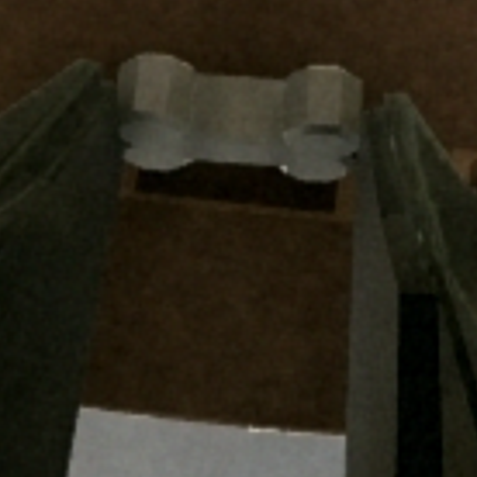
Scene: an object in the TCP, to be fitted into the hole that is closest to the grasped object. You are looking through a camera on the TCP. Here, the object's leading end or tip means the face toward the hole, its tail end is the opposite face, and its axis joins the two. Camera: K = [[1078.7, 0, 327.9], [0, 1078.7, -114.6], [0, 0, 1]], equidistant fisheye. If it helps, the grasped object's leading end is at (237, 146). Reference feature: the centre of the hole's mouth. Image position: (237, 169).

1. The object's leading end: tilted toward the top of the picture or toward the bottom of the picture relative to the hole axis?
Down

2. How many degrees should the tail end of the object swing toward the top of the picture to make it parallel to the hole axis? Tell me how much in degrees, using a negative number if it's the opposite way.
-8.8

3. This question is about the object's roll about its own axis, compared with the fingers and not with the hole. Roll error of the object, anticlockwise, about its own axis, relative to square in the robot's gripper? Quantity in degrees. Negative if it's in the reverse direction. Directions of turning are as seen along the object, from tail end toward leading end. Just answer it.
+1.1

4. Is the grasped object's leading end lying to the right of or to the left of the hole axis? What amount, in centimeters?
Left, 0.01 cm

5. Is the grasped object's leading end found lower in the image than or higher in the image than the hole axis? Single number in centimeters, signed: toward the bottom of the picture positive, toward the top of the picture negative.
+0.04

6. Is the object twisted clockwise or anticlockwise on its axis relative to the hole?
Anticlockwise
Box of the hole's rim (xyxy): [127, 123, 346, 214]
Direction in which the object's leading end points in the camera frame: [-0.08, 0.62, 0.78]

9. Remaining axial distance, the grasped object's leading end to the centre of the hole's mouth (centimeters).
Can't tell exactly from nearly end-on: probably 0.30 to 2.10 cm. A look from the side would help.
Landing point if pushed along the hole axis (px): (236, 171)
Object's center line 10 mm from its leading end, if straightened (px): (238, 126)
